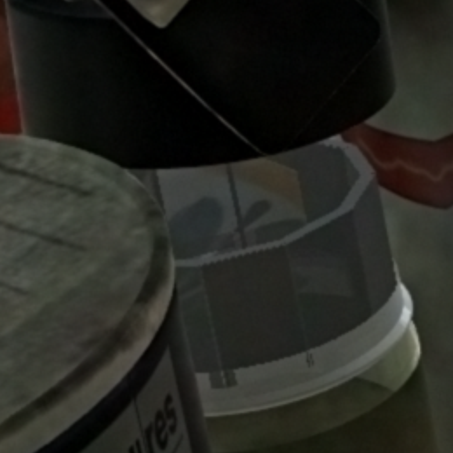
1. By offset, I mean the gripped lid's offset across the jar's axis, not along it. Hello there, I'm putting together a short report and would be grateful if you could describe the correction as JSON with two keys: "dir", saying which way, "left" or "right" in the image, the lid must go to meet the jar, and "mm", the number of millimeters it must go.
{"dir": "left", "mm": 2.1}
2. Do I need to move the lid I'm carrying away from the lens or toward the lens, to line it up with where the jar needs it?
I need to move it toward the lens.
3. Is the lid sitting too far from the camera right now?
Yes
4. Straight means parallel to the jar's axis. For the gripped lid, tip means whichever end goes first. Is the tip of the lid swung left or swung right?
It's swung left.
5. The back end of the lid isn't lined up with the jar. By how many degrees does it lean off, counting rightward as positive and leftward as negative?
+4°
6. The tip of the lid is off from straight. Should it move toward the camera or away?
away
